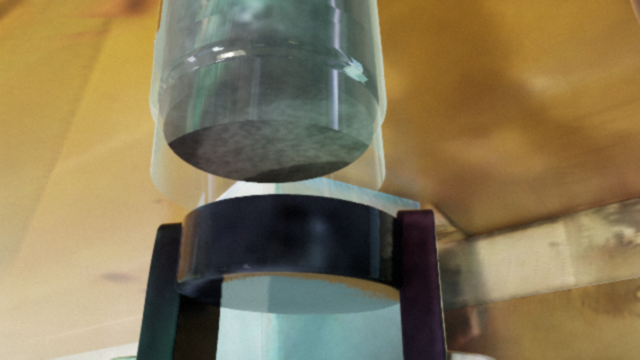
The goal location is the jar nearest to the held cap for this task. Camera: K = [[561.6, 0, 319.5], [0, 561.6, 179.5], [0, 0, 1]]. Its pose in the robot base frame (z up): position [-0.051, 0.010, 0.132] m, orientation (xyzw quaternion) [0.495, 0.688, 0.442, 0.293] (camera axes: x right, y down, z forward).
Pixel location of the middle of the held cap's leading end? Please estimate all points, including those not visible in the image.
(295, 232)
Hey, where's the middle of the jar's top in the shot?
(270, 138)
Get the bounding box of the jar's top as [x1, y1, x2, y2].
[163, 75, 374, 182]
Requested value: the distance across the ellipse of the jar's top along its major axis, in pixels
211 px
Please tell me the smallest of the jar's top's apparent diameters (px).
107 px
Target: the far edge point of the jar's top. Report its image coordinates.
(272, 183)
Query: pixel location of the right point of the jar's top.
(373, 138)
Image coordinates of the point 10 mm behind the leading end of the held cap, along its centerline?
(292, 281)
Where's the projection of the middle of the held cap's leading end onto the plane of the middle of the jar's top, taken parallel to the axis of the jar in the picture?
(294, 187)
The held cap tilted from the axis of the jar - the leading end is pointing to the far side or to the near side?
Near side
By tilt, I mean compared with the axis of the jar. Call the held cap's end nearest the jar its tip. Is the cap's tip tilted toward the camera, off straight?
Yes.
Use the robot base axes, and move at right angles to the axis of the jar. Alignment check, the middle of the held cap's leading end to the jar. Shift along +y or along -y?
-y
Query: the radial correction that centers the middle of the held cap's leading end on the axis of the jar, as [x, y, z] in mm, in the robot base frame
[-18.2, -10.2, 0.0]
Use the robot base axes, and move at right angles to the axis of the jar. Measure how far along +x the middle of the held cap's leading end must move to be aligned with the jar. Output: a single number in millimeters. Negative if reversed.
-18.2
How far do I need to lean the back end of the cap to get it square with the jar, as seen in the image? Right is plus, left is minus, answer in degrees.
3.3°
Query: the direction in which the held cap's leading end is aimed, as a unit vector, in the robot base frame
[-0.08, 0.04, -1.00]
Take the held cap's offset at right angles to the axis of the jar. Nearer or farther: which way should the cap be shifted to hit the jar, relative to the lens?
Nearer
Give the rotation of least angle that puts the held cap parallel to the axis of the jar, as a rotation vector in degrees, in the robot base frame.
[-2, -5, 0]
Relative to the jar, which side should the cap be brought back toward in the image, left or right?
Left
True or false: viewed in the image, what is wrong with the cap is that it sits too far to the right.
True
